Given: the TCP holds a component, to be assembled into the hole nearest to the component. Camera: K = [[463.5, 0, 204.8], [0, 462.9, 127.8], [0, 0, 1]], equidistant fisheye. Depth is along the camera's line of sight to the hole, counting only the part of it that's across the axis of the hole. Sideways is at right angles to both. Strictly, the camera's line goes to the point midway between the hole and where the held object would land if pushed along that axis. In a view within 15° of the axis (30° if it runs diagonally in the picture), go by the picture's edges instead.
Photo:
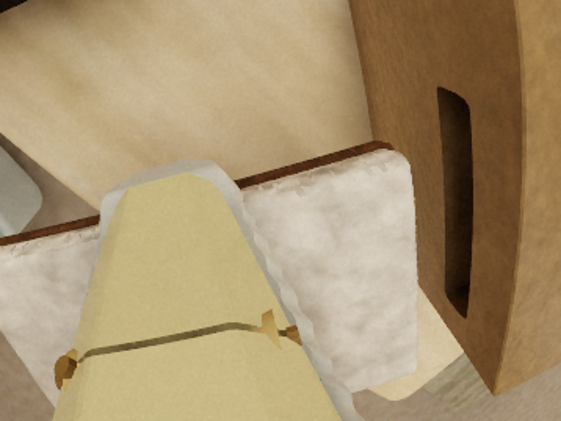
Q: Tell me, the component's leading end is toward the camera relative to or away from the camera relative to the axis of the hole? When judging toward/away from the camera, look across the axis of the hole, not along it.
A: toward
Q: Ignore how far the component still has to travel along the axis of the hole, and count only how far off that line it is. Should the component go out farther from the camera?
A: Yes
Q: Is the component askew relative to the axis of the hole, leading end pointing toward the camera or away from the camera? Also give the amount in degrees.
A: toward, 1 degree
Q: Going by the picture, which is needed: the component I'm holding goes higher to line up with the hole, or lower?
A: higher
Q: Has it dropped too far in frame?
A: Yes
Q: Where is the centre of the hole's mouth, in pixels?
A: (458, 215)
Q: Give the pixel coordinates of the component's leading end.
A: (413, 268)
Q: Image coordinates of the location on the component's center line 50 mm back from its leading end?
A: (224, 323)
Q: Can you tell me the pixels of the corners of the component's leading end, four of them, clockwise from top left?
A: (391, 137), (415, 158), (423, 368), (408, 339)
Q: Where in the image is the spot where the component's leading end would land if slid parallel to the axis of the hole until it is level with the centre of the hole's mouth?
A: (480, 242)
